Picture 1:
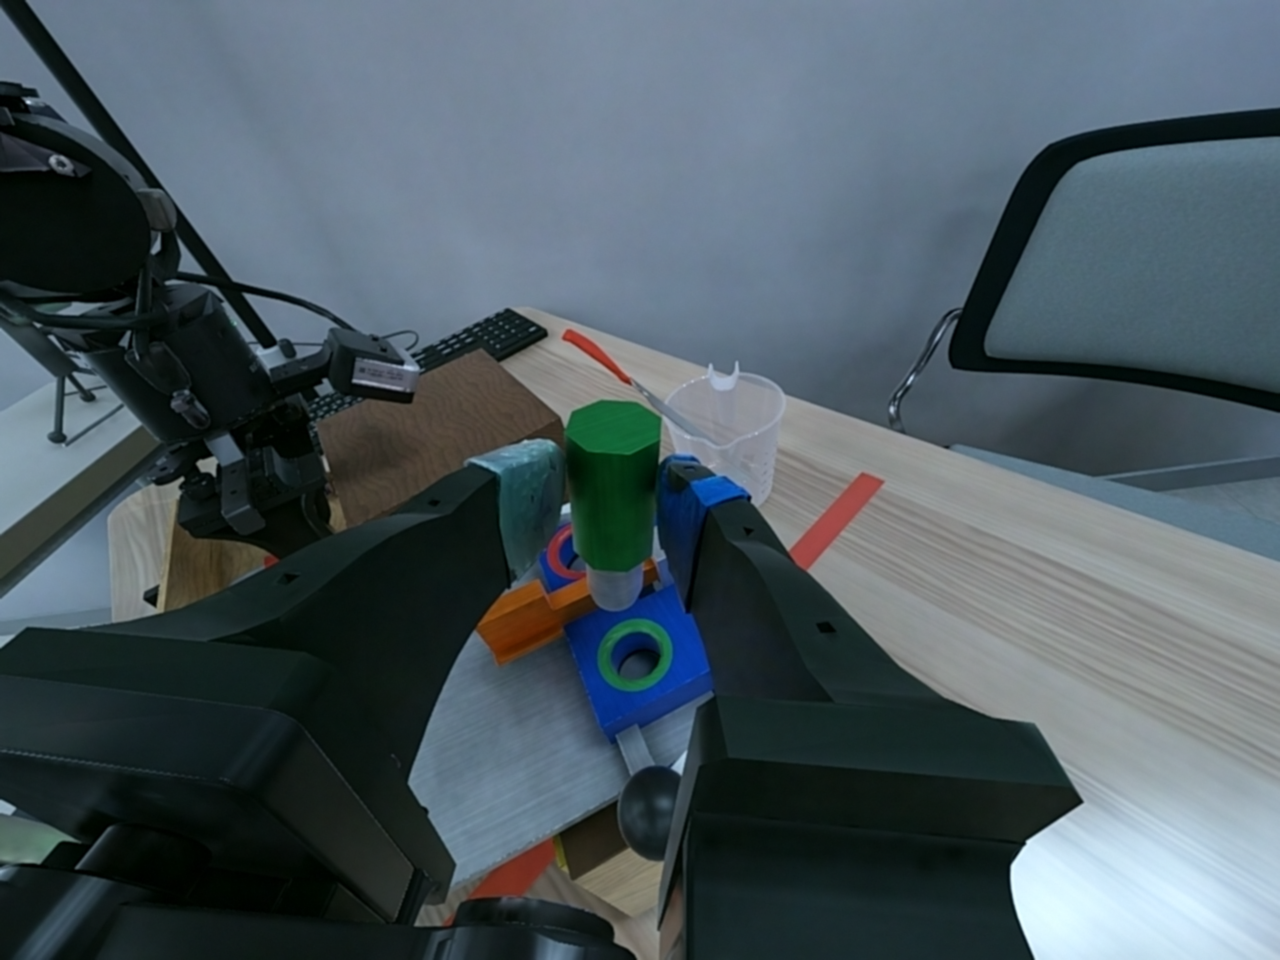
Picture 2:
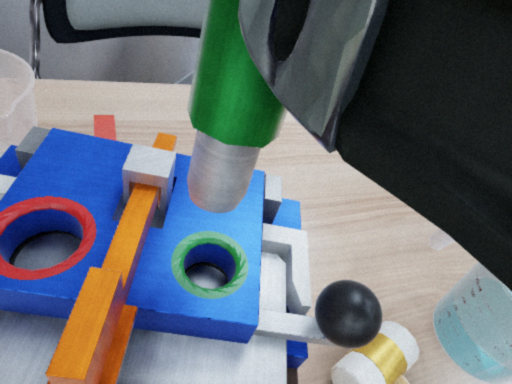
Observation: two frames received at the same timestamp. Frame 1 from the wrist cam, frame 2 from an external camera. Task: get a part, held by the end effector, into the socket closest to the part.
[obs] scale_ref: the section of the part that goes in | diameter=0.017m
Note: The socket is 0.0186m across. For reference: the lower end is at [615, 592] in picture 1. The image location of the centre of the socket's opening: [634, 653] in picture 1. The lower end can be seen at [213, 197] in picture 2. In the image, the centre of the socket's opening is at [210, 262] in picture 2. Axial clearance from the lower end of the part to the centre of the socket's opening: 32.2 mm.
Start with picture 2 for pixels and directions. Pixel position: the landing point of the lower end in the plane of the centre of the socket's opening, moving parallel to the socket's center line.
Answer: [200, 257]
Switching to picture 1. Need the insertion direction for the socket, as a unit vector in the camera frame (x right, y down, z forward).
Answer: [0.17, 0.72, 0.67]
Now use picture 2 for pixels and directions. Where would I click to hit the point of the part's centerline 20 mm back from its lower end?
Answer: [229, 136]
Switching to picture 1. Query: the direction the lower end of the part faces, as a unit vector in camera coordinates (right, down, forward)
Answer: [-0.03, 0.77, 0.64]
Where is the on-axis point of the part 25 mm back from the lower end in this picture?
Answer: [614, 538]
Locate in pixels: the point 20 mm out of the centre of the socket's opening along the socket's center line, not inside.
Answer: [623, 623]
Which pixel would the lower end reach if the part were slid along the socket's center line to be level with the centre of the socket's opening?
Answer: [633, 642]
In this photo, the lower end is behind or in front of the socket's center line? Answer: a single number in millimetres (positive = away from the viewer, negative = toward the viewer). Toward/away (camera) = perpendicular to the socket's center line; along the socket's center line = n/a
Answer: 4.0
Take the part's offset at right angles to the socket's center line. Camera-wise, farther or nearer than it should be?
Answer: Farther
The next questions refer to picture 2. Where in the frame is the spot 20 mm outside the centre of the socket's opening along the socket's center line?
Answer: [220, 228]
